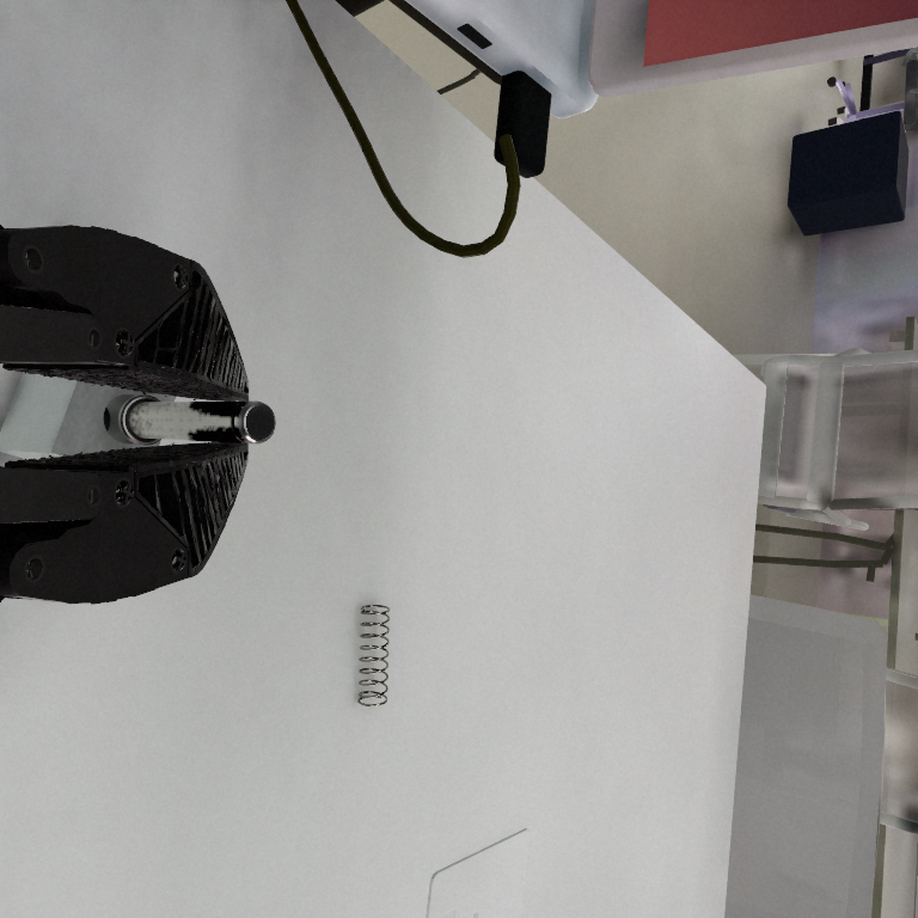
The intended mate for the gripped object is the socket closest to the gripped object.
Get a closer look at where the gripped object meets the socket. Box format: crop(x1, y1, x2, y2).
crop(40, 340, 250, 550)
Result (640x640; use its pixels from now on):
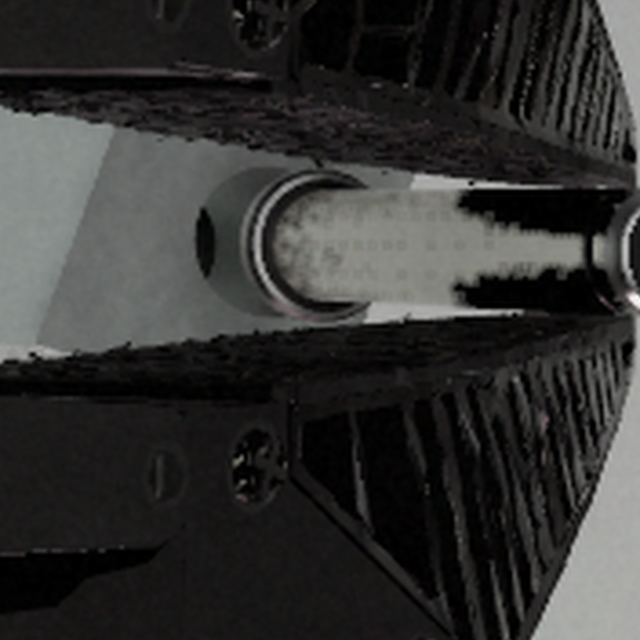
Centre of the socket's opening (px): (272, 242)
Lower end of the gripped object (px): (314, 245)
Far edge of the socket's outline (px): (346, 241)
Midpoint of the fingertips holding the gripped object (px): (589, 251)
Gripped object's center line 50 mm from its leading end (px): (616, 252)
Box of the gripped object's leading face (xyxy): [238, 169, 387, 322]
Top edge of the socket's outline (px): (269, 166)
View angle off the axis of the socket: 26°
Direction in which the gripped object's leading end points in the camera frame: [-0.79, -0.05, 0.62]
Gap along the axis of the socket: 16.3 mm
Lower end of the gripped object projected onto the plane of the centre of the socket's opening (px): (236, 246)
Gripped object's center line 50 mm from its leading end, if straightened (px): (611, 244)
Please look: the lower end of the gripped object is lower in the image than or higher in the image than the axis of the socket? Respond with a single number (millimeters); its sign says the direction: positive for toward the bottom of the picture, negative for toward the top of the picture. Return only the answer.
0.4
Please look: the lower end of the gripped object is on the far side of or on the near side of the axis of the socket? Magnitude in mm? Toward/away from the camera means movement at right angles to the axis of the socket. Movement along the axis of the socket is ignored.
Near side, 3.7 mm
